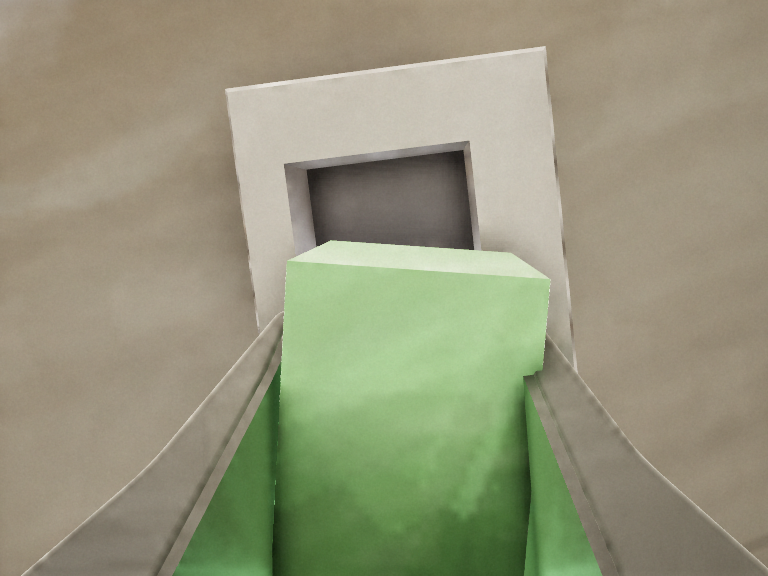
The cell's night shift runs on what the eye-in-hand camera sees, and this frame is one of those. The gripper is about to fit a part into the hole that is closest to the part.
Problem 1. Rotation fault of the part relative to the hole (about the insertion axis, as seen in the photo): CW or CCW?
CW
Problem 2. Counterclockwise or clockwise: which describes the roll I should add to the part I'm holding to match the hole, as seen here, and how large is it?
Counterclockwise, 11°.
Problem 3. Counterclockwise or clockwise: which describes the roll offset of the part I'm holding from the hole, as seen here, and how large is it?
Clockwise, 11°.
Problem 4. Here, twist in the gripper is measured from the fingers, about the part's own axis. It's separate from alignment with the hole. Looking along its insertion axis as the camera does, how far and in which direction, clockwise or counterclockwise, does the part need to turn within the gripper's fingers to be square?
It needs to turn 6° counterclockwise in the fingers.
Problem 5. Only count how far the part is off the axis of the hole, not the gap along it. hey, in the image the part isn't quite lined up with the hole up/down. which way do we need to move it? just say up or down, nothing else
up
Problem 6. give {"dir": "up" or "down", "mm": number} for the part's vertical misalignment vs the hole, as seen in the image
{"dir": "down", "mm": 12.9}
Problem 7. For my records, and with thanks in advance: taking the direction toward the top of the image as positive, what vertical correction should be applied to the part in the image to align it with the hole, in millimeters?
+12.9 mm
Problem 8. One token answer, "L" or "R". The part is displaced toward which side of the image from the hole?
R
